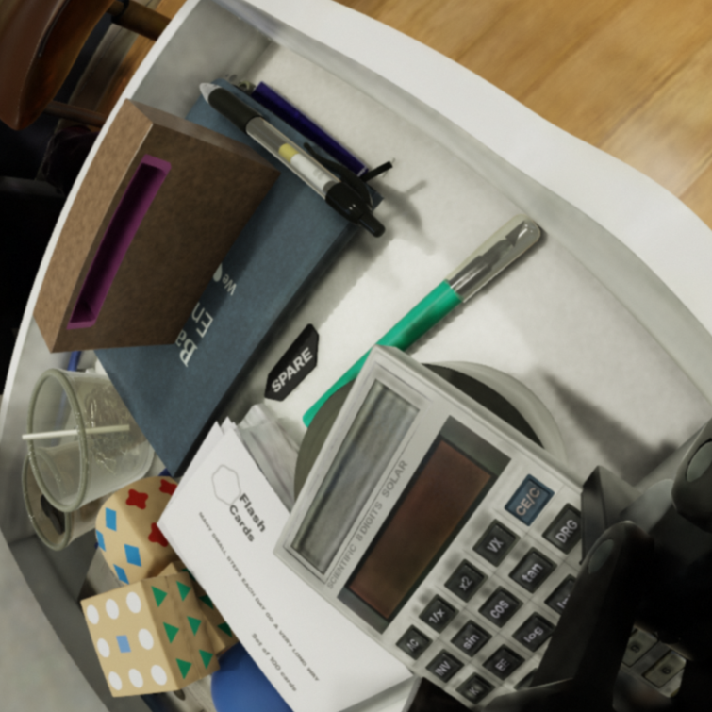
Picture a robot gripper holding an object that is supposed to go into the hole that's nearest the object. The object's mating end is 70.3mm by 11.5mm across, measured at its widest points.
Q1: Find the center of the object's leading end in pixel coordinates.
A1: (326, 457)
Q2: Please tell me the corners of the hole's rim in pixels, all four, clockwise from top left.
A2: (141, 162), (168, 170), (94, 321), (69, 322)
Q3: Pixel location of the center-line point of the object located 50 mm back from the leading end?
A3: (476, 575)
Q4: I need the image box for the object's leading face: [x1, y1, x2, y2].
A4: [271, 343, 394, 552]
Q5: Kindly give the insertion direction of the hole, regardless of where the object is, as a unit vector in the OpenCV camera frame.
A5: [-0.67, -0.73, 0.15]
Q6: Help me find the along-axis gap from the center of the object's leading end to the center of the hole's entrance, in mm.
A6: 116 mm
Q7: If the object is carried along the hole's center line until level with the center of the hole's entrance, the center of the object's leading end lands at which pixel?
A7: (134, 220)
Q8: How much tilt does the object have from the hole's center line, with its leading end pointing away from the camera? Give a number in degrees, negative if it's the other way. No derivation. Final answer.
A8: 9
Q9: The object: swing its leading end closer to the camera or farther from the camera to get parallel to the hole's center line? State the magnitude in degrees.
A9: closer, 9°
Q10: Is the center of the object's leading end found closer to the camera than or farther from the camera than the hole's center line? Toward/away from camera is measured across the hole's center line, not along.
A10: closer
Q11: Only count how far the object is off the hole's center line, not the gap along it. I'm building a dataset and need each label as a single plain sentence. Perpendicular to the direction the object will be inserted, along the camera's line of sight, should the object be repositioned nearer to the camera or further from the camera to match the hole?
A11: It should be repositioned further from the camera.
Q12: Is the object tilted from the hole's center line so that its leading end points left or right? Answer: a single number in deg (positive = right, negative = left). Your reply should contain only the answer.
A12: -9
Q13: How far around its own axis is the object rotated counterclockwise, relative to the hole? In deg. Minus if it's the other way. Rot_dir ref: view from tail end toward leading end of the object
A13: 2
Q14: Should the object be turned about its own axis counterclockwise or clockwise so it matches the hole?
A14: clockwise
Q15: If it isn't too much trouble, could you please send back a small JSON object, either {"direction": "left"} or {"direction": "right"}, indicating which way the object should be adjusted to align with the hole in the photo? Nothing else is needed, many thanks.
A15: {"direction": "left"}
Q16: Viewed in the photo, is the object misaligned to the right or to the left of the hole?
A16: Right
